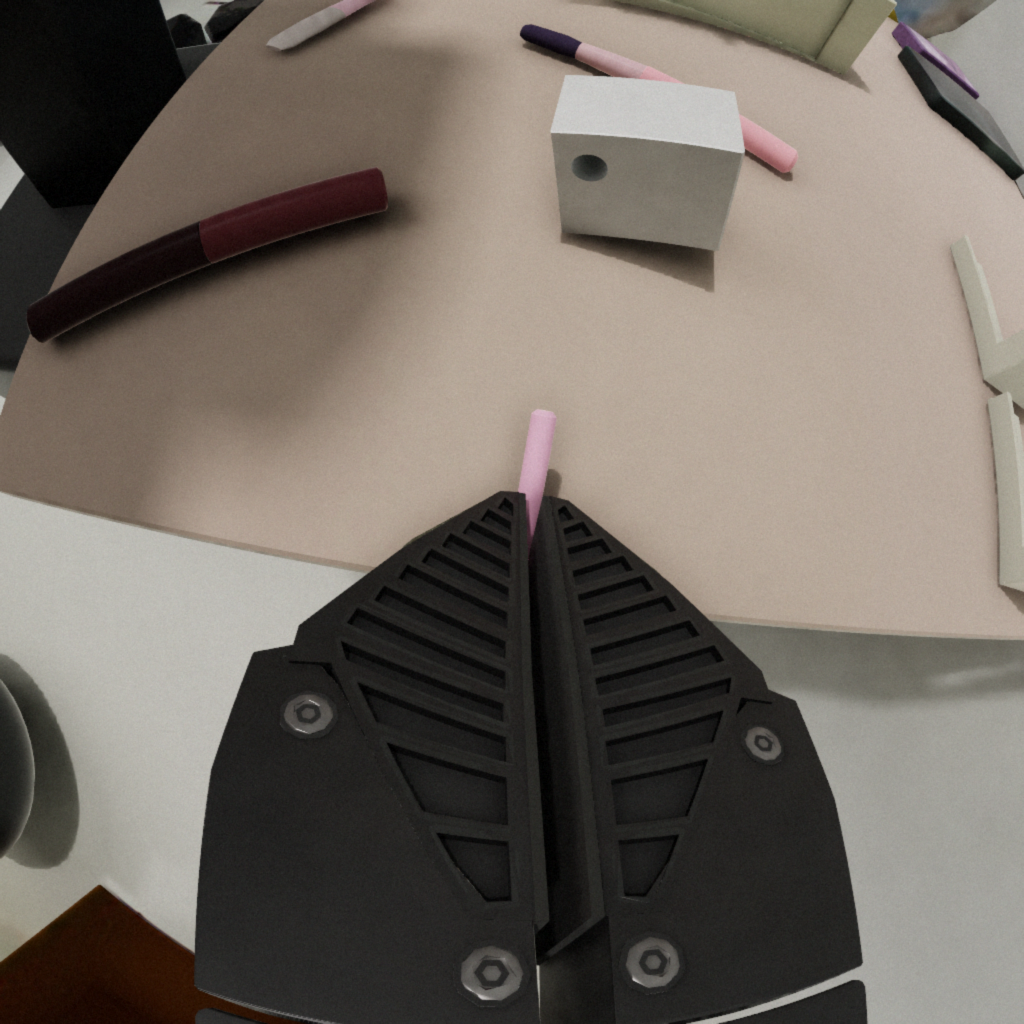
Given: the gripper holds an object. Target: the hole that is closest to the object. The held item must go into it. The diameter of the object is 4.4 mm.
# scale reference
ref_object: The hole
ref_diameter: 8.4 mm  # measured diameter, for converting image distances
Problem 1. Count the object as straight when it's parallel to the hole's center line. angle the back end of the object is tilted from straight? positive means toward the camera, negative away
-27°

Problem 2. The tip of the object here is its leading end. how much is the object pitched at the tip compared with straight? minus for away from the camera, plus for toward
+27°
